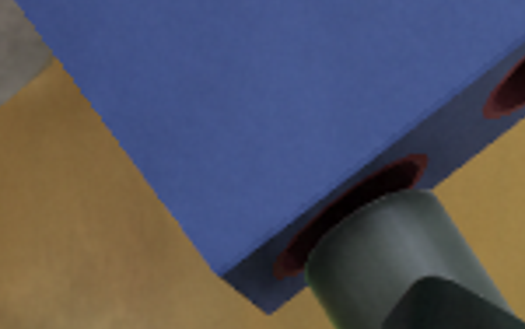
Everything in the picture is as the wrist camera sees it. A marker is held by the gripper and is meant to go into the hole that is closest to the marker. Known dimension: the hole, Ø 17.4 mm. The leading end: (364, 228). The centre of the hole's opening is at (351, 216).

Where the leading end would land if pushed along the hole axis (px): (354, 214)
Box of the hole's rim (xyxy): [282, 161, 418, 271]
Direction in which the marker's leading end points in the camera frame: [-0.52, -0.76, 0.39]
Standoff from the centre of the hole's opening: 2 mm
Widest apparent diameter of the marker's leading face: 154 px
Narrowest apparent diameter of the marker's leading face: 47 px
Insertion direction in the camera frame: [-0.60, -0.74, 0.30]
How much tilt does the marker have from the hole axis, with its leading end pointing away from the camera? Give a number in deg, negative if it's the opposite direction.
5.0
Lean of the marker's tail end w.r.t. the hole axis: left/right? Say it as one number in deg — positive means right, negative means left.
-4.8
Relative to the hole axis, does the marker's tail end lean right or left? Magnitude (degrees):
Left, 4.8°
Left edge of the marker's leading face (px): (299, 271)
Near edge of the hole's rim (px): (338, 200)
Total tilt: 6.9°
